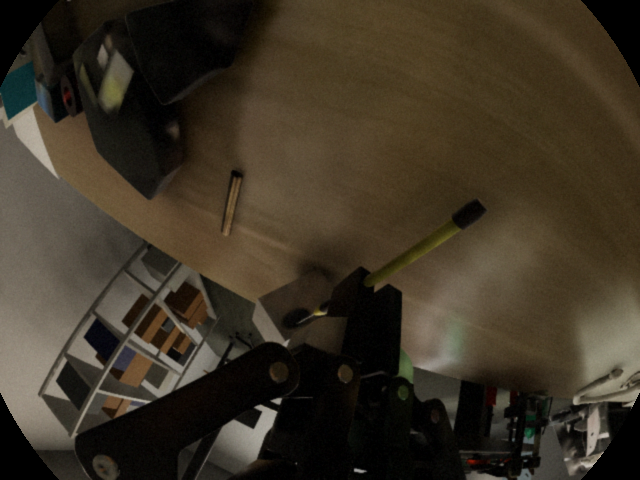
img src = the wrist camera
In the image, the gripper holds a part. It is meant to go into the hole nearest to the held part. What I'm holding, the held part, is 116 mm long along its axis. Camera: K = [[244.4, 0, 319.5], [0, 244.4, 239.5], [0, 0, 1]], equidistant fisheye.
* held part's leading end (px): [295, 323]
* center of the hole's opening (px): [296, 318]
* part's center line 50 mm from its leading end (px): [346, 295]
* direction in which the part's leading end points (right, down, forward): [-0.51, 0.51, 0.69]
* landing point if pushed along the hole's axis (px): [293, 326]
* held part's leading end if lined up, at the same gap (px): [299, 315]
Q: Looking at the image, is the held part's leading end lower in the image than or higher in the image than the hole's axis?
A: lower
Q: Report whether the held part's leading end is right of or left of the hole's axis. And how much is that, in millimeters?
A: left, 2 mm
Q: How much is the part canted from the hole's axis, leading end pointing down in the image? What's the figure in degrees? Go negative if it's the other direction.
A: -1
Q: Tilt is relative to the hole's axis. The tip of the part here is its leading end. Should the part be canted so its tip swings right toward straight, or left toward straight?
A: Right
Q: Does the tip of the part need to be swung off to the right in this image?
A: Yes.
